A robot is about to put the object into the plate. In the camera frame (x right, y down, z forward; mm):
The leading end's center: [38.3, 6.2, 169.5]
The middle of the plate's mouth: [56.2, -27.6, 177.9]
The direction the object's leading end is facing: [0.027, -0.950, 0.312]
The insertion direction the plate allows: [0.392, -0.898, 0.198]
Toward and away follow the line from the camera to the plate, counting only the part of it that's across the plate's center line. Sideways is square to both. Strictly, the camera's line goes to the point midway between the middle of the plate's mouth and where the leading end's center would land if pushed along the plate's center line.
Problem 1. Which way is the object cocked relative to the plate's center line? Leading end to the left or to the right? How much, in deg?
22° left

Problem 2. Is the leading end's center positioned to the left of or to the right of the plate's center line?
Left

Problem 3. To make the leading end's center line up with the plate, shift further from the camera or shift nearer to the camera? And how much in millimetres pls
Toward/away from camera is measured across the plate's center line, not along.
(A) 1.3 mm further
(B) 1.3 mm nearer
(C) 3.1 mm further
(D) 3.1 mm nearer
A

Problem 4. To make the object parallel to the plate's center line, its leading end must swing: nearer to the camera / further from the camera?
Nearer
